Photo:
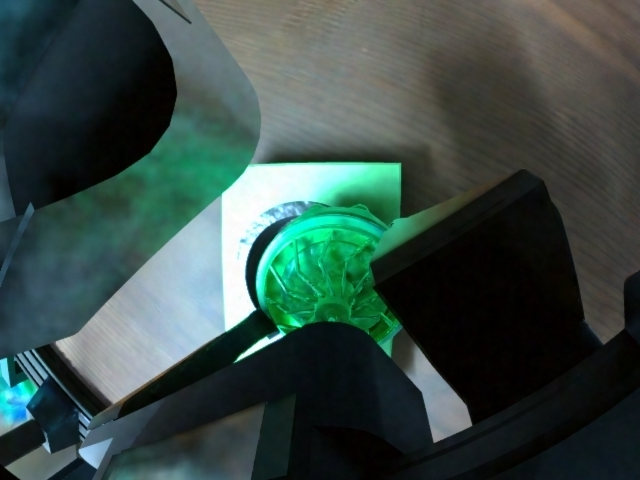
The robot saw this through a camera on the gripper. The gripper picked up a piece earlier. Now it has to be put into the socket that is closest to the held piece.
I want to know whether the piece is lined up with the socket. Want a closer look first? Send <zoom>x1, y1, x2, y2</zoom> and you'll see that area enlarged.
<zoom>180, 100, 510, 430</zoom>
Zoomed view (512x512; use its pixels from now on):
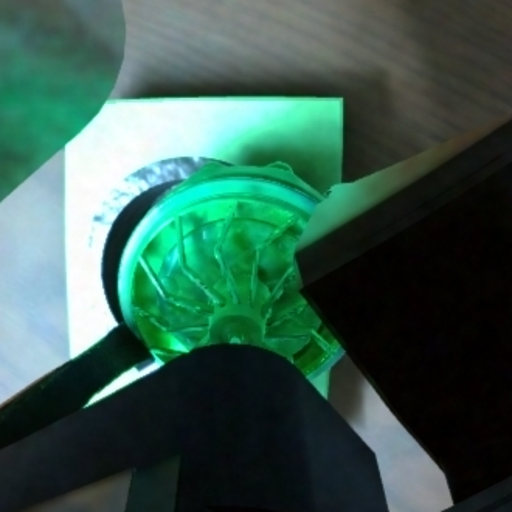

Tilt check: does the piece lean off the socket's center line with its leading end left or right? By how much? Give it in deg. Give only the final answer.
7 deg left

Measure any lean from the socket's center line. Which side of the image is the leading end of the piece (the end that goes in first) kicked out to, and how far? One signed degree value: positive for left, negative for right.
7°

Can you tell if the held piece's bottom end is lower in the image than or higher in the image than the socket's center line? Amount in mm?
7.9 mm higher

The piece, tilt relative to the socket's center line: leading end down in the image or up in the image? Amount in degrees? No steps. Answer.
15 deg up

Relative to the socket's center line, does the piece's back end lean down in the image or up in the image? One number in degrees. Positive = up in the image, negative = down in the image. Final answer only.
-15

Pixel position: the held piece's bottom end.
[246, 256]

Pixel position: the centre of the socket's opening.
[190, 278]

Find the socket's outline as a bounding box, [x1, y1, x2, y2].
[100, 178, 289, 370]

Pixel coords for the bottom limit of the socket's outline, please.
[191, 370]

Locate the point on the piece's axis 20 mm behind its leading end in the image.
[240, 298]

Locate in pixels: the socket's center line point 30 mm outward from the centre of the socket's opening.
[148, 309]

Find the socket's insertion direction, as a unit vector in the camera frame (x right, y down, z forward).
[0.24, -0.10, 0.97]

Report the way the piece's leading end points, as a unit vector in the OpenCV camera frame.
[0.11, -0.35, 0.93]

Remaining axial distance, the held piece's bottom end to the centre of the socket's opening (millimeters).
7.3 mm

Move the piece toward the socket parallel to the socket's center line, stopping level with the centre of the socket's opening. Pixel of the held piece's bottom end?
[251, 251]

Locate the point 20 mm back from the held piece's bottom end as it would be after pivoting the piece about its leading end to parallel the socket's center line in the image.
[228, 274]

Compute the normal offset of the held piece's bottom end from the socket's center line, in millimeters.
18.0
